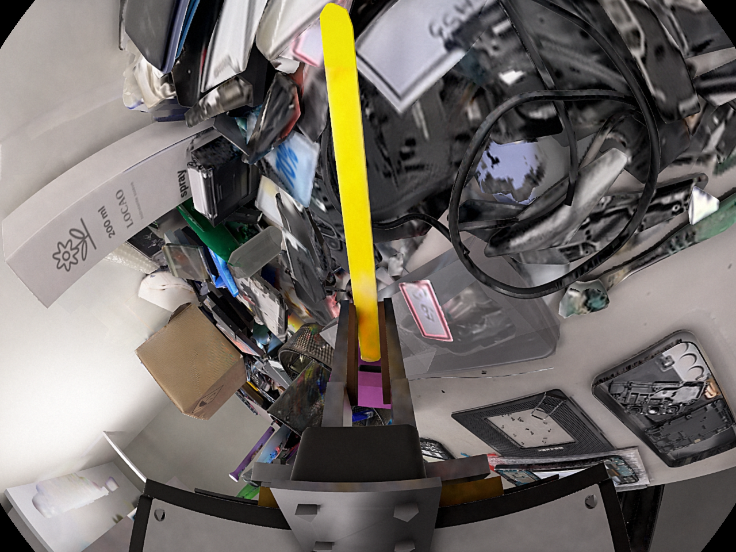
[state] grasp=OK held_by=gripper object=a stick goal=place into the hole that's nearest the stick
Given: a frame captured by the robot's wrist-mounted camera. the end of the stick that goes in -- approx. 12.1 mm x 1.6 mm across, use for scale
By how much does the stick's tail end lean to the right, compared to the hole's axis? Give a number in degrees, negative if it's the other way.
1
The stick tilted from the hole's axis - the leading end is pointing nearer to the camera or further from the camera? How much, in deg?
1 degree nearer
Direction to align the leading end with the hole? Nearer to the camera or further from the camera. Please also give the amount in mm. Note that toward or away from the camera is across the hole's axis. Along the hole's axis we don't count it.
2.3 mm nearer
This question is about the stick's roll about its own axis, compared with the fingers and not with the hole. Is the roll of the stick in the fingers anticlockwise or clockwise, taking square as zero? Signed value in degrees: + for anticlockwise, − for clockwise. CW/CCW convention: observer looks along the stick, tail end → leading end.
-2
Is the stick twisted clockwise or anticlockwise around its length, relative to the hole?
anticlockwise
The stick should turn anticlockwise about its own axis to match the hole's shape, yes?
no
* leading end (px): (371, 361)
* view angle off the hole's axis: 32 degrees
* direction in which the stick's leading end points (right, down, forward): [0.07, 0.76, 0.64]
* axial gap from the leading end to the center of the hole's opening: 4.4 mm
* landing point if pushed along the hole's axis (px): (372, 365)
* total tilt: 1 degree
